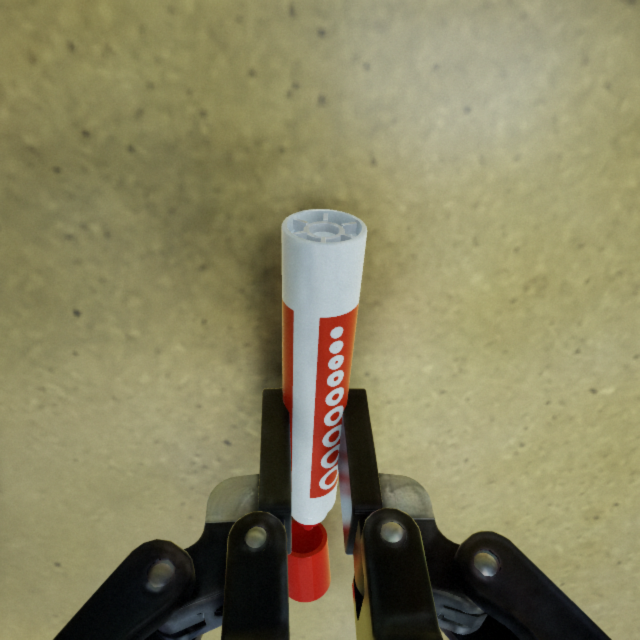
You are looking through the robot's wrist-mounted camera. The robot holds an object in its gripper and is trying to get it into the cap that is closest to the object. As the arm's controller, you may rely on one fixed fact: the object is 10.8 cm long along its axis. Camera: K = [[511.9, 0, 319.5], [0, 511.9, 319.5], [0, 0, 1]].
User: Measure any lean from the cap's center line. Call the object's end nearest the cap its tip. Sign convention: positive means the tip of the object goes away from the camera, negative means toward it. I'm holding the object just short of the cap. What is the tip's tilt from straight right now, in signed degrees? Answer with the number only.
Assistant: 6

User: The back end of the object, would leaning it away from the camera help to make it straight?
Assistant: Yes

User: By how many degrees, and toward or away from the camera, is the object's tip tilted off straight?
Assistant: 6 degrees, away from the camera.

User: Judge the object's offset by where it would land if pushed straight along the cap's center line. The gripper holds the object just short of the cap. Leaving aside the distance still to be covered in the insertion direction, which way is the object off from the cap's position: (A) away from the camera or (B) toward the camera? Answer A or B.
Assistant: B

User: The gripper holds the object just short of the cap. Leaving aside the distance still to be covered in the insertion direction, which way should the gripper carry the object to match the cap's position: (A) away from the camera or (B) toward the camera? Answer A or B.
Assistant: A

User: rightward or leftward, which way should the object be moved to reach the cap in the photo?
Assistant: leftward

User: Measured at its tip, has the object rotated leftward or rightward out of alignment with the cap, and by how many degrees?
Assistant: Leftward, 4°
